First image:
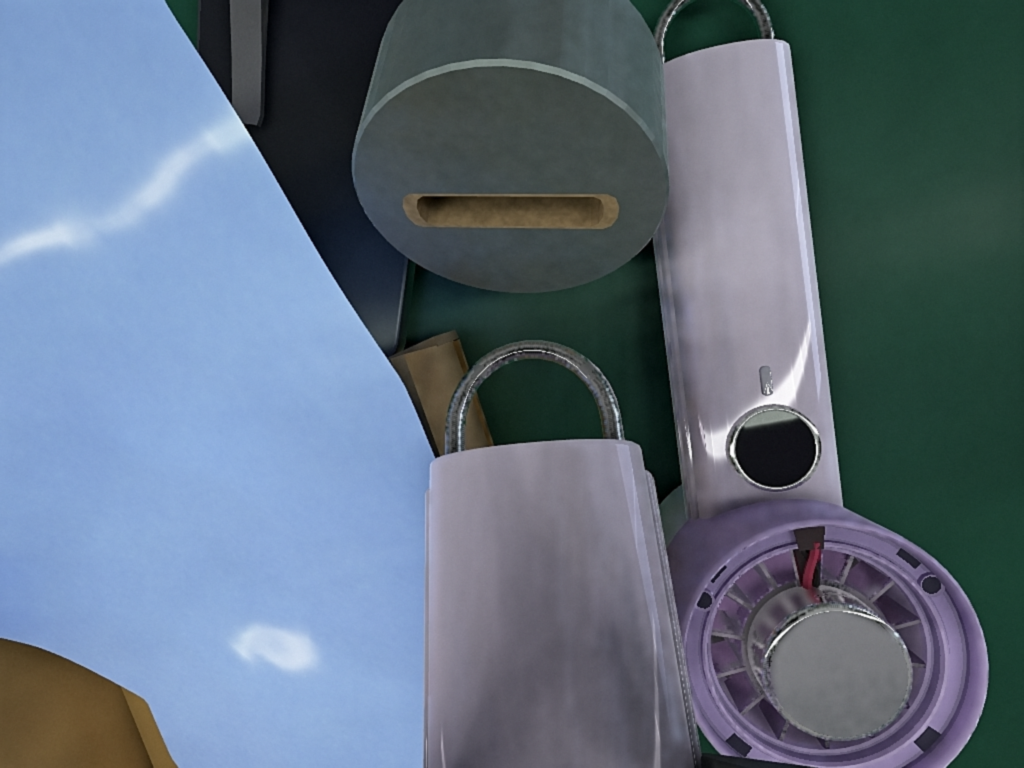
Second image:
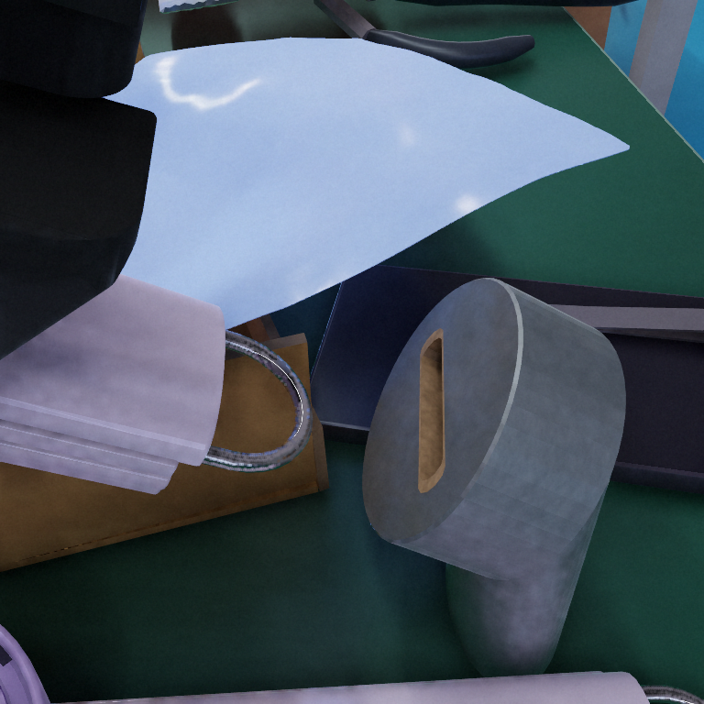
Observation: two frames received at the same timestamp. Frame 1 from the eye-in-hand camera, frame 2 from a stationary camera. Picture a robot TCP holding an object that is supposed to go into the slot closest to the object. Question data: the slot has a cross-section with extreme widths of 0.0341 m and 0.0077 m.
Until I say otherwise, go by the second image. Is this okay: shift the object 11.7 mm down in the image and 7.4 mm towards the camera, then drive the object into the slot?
No. That move goes the wrong way. Tilt the object's back end 6 degrees up in the image and 6 degrees away from the camera, pivoting on its leading end. Shift the object 11.7 mm up in the image and 7.4 mm towards the camera. Then slide it straight in.
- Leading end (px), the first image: (525, 341)
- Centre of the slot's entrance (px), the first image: (508, 211)
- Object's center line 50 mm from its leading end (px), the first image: (549, 631)
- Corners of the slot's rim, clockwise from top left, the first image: (412, 196), (605, 196), (601, 226), (423, 224)
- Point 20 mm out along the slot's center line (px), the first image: (498, 307)
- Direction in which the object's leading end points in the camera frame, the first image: [-0.06, -0.92, 0.39]
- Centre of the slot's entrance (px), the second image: (431, 405)
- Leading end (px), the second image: (311, 419)
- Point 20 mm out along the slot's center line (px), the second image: (343, 367)
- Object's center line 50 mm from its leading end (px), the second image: (55, 348)
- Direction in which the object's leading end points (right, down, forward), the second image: [0.86, 0.28, 0.42]
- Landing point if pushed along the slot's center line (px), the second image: (395, 452)
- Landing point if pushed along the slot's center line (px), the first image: (531, 256)
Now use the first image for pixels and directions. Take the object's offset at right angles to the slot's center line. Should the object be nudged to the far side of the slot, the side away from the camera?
No
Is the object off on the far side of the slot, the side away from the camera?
Yes
